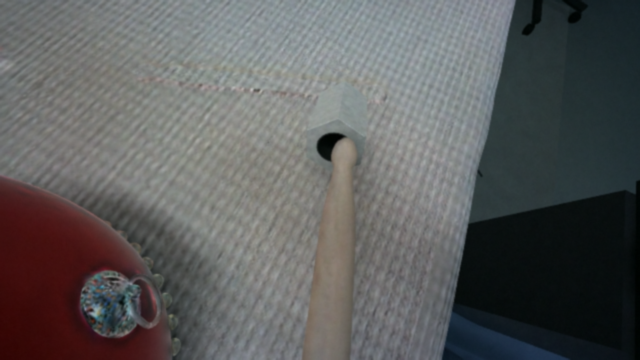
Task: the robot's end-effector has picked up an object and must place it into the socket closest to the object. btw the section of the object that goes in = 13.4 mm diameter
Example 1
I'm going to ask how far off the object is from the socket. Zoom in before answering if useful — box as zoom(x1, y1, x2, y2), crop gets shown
zoom(240, 50, 410, 220)
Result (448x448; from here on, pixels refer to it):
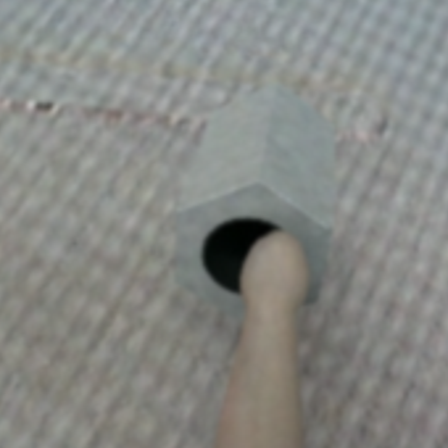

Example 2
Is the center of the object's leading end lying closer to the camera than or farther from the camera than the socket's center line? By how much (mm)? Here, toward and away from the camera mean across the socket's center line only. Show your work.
Leading end at (279, 237), socket at (249, 259)
Gap along the axis ≈ 0.5 mm
Pushed straight in, it lands at (280, 236)
Its miss has a component of 26.6 px closer to the camera
Scale that way ≈ 4.01 px/mm
Offset = 26.6 / 4.01 = 6.6 mm
So: 6.6 mm closer

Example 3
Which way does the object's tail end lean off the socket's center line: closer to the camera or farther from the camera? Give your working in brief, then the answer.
Leading end at (279, 237)
30 mm back along its center line: (267, 363)
If it were straight, that would be at (267, 336)
The difference has a component of 30.2 px farther from the camera
At about 4.17 px/mm, that's 30.2 / 4.17 = 7.2 mm
Its tail end leans asin(7.2 / 30) = 14° that way, so its leading end points closer to the camera
So: farther

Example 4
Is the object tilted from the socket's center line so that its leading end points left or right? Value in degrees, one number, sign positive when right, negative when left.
-2

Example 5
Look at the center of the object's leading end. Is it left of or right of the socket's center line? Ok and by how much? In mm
5.6 mm right
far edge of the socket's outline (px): (244, 294)
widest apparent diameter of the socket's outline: 91 px
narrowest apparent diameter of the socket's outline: 72 px
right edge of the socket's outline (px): (294, 265)
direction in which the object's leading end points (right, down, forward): [0.13, -0.83, 0.53]
